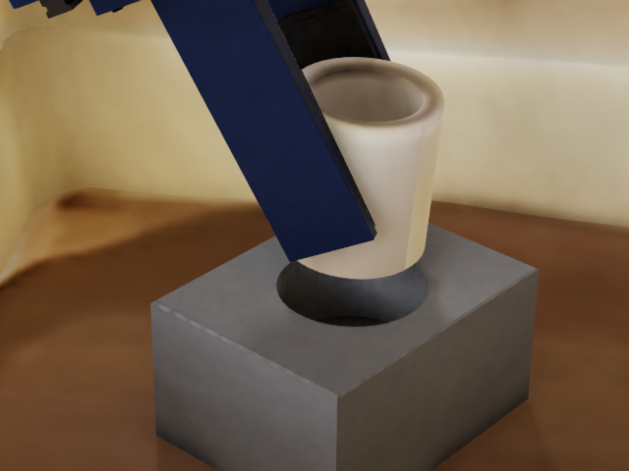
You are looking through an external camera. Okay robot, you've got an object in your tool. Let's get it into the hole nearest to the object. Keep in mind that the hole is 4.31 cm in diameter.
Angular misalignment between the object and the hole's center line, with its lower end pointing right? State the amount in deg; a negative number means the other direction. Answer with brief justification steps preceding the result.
Lower end at (351, 239)
30 mm back along its center line: (361, 148)
If it were straight, that would be at (353, 146)
The difference has a component of 8.2 px right
At about 3.6 px/mm, that's 8.2 / 3.6 = 2.3 mm
Its rear end leans asin(2.3 / 30) = 4° that way, so its lower end points left
Final answer: -4
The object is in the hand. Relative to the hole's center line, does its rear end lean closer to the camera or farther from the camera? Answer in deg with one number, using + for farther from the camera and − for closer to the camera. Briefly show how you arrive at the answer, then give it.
Lower end at (351, 239)
30 mm back along its center line: (361, 148)
If it were straight, that would be at (353, 146)
The difference has a component of 2.0 px closer to the camera
At about 1.65 px/mm, that's 2.0 / 1.65 = 1.2 mm
Its rear end leans asin(1.2 / 30) = 2° that way, so its lower end points farther from the camera
Final answer: -2
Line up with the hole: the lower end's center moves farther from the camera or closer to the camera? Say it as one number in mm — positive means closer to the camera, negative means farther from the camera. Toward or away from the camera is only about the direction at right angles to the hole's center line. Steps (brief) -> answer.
Lower end at (351, 239), hole at (352, 285)
Gap along the axis ≈ 8.7 mm
Pushed straight in, it lands at (350, 265)
Its miss has a component of 19.6 px farther from the camera
Scale that way ≈ 1.81 px/mm
Offset = 19.6 / 1.81 = 10.8 mm
Final answer: 10.8
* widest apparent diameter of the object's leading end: 147 px
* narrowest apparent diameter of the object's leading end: 78 px
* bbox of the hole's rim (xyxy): [276, 247, 428, 326]
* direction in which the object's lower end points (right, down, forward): [-0.08, 0.84, 0.53]
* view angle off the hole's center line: 59°
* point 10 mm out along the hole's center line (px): (353, 255)
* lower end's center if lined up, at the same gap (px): (353, 259)
